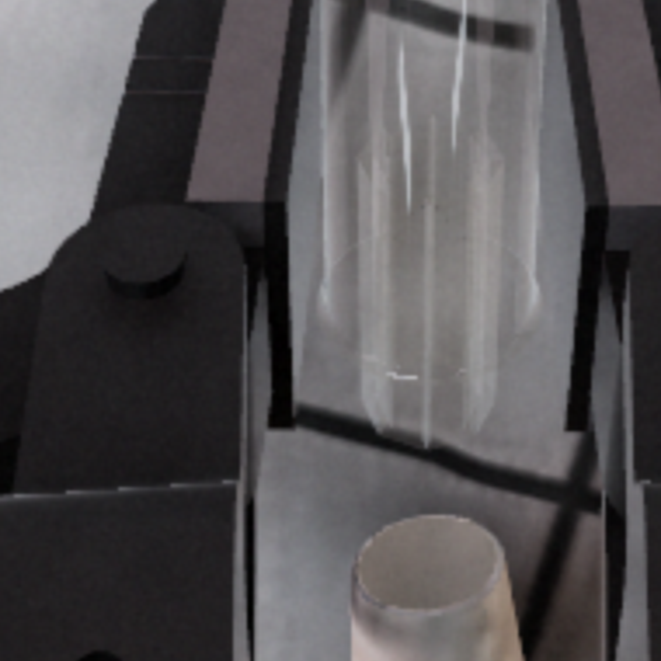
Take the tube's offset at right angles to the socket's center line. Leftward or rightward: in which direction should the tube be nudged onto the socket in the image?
Leftward
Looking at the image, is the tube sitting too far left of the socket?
No
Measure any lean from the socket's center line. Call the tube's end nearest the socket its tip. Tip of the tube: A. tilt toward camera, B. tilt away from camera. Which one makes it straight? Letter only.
A
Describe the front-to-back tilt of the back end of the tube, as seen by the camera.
Leaning toward the camera
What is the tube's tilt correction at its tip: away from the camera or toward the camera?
The tip needs 13.1° toward the camera.
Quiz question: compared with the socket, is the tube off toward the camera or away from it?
Away from it
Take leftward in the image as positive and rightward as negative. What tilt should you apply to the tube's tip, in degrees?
-4.1°
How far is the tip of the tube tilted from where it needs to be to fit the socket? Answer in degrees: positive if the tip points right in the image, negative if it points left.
-4.1°
